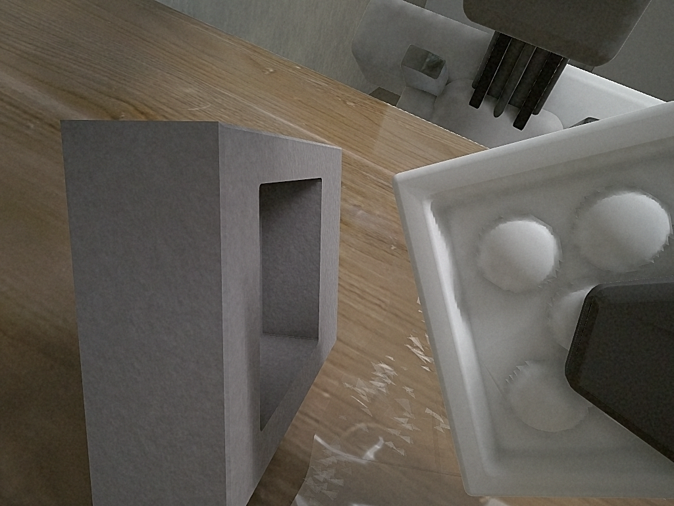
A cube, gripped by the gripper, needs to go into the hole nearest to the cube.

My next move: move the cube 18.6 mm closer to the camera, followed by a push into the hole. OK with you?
No. That move goes the wrong way. Swing the cube's back end 13.4° down in the image and 12.9° farther from the camera, pivoting on its leading end. Shift the cube 18.6 mm farther from the camera. Then guide it straight in.
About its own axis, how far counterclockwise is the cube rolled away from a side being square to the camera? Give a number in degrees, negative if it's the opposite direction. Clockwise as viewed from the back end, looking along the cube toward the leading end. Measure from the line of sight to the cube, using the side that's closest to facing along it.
15.3
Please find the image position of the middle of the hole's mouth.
(296, 283)
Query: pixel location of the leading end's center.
(447, 296)
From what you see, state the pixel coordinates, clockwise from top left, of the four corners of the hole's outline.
(258, 183), (322, 177), (318, 342), (260, 434)
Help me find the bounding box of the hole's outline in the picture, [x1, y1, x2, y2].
[258, 177, 322, 434]
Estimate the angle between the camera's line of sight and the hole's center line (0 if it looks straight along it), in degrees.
74.3
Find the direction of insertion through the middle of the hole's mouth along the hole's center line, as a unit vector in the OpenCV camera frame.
[-0.98, -0.06, 0.19]
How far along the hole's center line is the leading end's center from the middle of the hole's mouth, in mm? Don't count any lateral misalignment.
38.0 mm
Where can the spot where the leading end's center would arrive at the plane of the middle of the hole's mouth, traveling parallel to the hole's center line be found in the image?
(273, 282)
